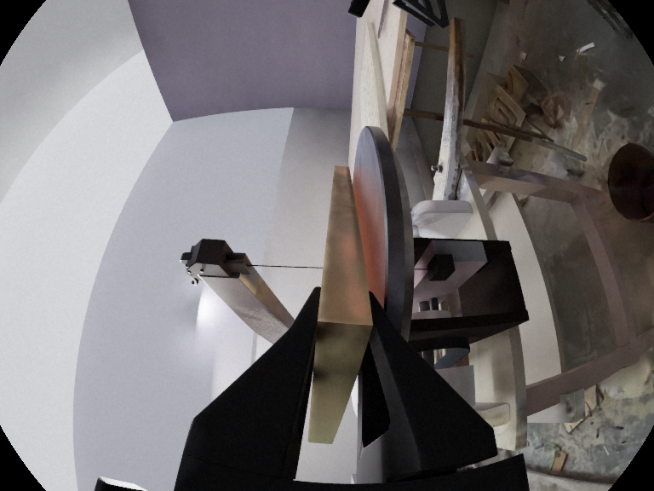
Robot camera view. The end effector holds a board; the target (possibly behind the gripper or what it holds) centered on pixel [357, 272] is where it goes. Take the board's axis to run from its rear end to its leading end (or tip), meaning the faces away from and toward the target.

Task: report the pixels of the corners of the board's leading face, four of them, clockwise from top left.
[349, 166], [372, 323], [331, 448], [338, 262]
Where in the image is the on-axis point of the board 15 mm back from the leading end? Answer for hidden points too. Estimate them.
[327, 272]
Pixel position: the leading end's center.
[344, 274]
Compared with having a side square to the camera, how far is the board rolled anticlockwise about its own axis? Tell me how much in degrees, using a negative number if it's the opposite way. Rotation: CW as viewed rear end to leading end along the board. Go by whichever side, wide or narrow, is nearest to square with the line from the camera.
-35
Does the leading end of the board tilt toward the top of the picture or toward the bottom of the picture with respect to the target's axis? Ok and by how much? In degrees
Down, 4 degrees
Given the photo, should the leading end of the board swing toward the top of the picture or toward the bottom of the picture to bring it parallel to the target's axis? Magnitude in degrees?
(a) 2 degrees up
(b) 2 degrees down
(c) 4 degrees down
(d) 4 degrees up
d
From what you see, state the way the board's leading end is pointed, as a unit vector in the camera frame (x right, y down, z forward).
[1.00, 0.09, 0.00]
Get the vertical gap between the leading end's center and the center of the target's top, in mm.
11 mm
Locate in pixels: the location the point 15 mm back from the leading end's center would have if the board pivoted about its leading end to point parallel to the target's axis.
[327, 273]
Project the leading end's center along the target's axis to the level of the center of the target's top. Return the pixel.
[356, 274]
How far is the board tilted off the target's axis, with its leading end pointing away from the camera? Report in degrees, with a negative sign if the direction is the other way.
2
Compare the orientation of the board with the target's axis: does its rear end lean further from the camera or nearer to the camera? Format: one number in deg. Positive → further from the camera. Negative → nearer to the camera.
-2
